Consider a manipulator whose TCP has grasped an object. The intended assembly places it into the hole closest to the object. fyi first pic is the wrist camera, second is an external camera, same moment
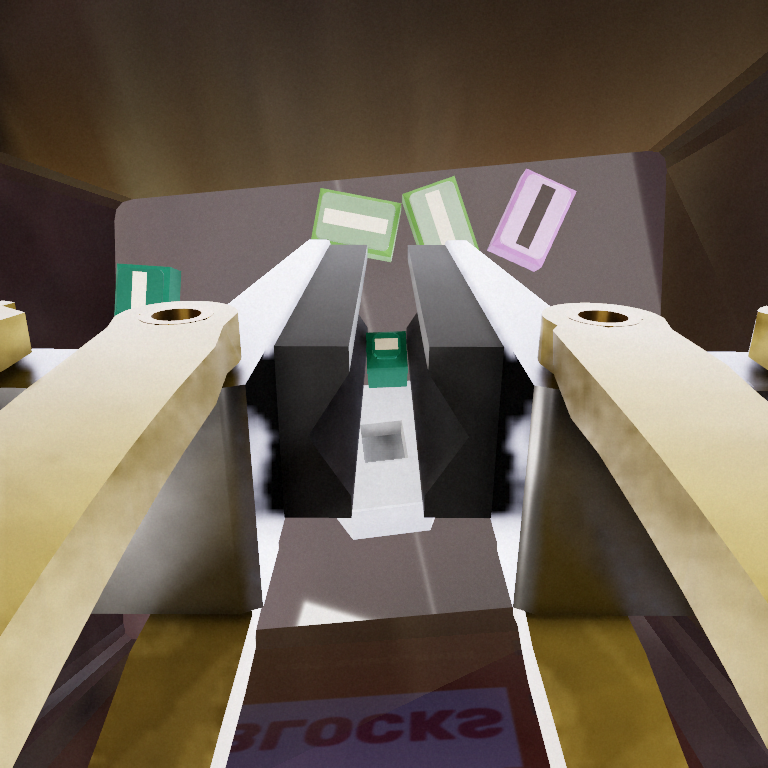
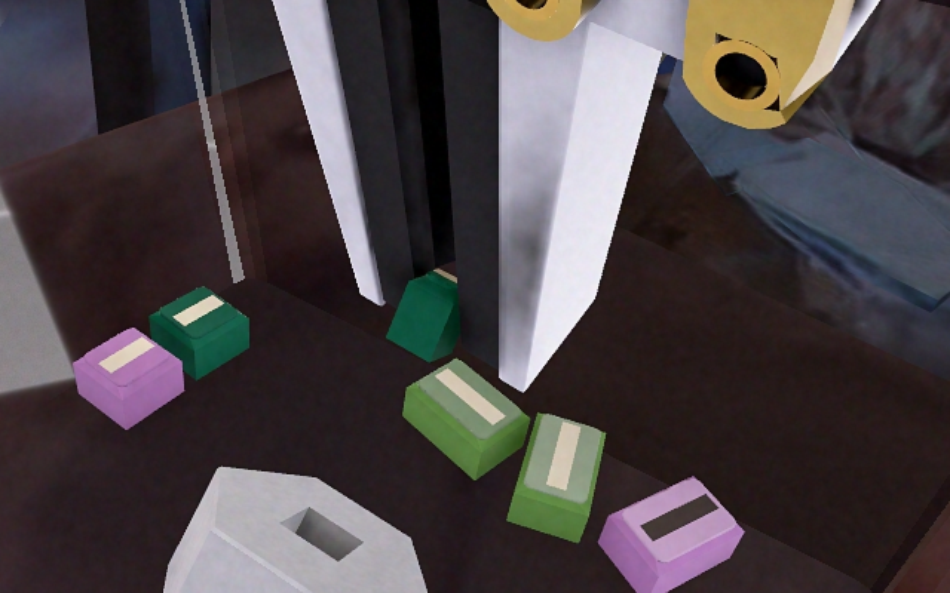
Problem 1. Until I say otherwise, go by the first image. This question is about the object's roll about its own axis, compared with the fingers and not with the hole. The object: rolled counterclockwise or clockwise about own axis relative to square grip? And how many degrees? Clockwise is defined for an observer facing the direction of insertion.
Counterclockwise, 3 degrees
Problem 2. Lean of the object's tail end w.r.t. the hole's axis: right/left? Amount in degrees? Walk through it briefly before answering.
Leading end at (386, 370)
10 mm back along its center line: (386, 348)
If it were straight, that would be at (387, 340)
The difference has a component of 1.0 px left
At about 5.15 px/mm, that's 1.0 / 5.15 = 0.2 mm
Its tail end leans asin(0.2 / 10) = 1° that way, so its leading end points right
So: Left, 1 degree
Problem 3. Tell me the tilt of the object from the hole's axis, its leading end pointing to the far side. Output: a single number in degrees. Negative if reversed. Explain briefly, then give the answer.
If it were straight, the object would be seen about 35° from end-on
It's seen about 25° from end-on
Its tail end leans 35 - 25 = 10° to the near side, so its leading end points to the far side
So: 10
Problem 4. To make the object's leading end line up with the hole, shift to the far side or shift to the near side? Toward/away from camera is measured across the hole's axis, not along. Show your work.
The first image: leading end at (386, 370), hole at (383, 441)
The second image: leading end at (419, 345), hole at (322, 533)
Let g be the gap along the axis, d the offset away from the first image's camera, and s the offset to the right in the first image
s ≈ 0.3 mm
In the first image it looks 14.7 mm out along the axis: 0.48 g + 0.88 d = 14.7
In the second image it looks 30.5 mm out along the axis: 0.91 g + 0.38 d - 0.15 s = 30.5
Solving: g = 34.4 mm, d = -2.1 mm
So: Far side
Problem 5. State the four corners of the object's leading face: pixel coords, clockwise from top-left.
(367, 354), (404, 352), (406, 386), (368, 388)
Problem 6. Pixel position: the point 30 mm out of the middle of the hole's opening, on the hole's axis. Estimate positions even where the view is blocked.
(385, 374)
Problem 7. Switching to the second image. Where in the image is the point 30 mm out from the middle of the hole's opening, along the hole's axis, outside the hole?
(409, 368)
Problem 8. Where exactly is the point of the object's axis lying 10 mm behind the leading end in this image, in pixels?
(443, 287)
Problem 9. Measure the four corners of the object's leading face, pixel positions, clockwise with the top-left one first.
(385, 337), (409, 329), (451, 353), (429, 362)
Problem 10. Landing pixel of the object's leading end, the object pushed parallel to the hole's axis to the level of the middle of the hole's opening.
(318, 536)
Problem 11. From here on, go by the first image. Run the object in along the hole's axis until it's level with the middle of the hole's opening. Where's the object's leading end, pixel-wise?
(385, 447)
